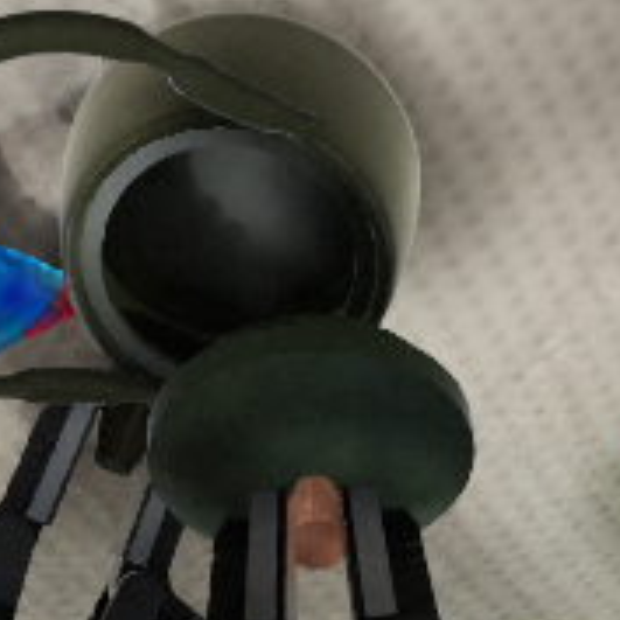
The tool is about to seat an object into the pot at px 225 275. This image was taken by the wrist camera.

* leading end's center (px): (309, 414)
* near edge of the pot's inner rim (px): (233, 127)
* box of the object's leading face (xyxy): [175, 313, 442, 495]
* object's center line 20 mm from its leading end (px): (313, 489)
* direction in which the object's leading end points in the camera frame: [-0.12, -0.63, 0.77]
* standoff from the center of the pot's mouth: 27.4 mm
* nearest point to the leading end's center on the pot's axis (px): (216, 336)
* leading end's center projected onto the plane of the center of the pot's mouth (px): (307, 347)
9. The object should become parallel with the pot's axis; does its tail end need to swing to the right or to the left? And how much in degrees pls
left, 2 degrees
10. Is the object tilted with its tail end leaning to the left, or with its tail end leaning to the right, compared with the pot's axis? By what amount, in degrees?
right, 2 degrees
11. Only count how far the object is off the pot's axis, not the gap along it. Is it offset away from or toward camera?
Away
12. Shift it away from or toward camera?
Toward
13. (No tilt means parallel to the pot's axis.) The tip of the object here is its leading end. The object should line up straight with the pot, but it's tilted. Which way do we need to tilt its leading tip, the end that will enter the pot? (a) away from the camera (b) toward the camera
a
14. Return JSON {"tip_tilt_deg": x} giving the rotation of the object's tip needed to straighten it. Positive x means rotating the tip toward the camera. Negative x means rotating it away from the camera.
{"tip_tilt_deg": -13}
